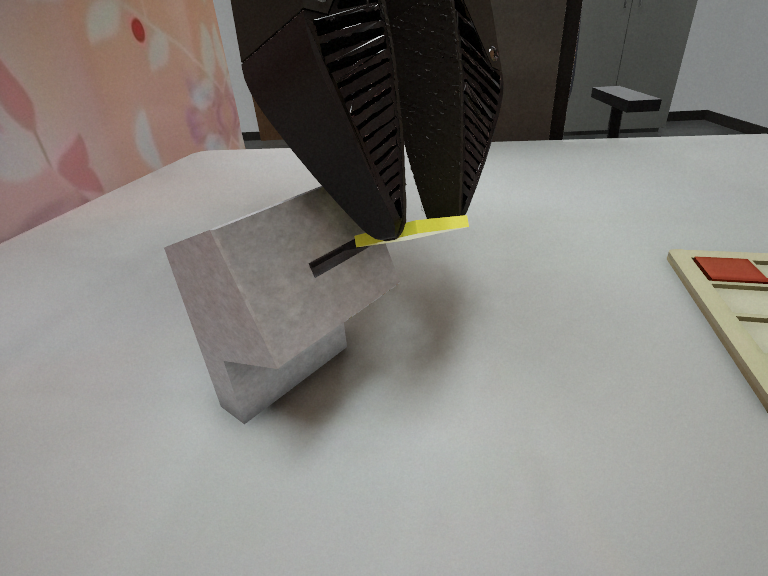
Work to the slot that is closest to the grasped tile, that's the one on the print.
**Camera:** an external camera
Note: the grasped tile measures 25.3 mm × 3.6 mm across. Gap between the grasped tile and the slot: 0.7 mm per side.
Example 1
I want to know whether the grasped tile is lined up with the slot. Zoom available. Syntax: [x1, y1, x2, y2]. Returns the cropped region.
[260, 140, 480, 360]
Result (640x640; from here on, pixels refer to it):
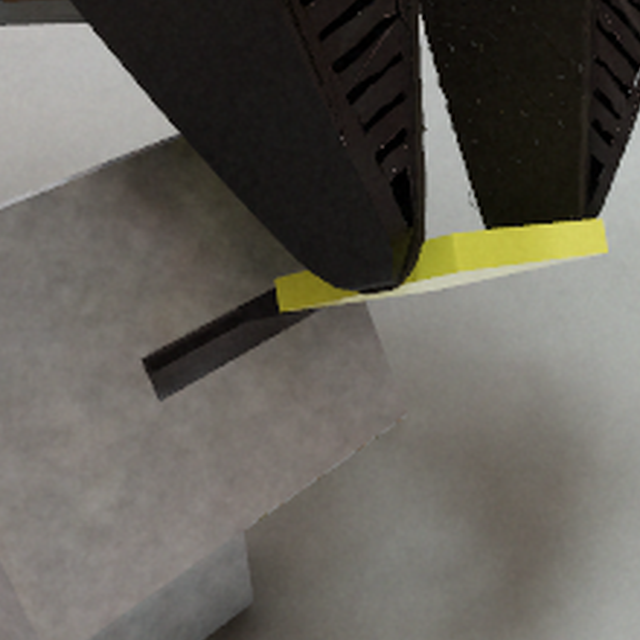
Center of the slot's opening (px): (239, 331)
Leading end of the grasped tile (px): (357, 285)
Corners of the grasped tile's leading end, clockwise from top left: (271, 279), (427, 261), (432, 290), (277, 313)
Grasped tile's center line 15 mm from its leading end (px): (458, 261)
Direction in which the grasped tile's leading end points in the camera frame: [-0.70, 0.08, 0.71]
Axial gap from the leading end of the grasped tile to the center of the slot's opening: 7.4 mm
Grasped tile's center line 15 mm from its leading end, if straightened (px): (456, 265)
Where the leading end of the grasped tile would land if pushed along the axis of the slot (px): (313, 294)
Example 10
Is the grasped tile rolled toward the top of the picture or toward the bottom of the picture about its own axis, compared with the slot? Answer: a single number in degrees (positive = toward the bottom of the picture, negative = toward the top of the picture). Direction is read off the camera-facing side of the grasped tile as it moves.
-16
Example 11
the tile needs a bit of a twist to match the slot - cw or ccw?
ccw
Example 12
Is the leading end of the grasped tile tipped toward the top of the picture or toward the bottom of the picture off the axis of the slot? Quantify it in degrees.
1° down
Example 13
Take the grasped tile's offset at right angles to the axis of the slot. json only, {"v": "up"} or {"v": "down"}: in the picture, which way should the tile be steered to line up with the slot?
{"v": "down"}
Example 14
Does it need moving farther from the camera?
No.
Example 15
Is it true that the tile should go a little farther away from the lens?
No
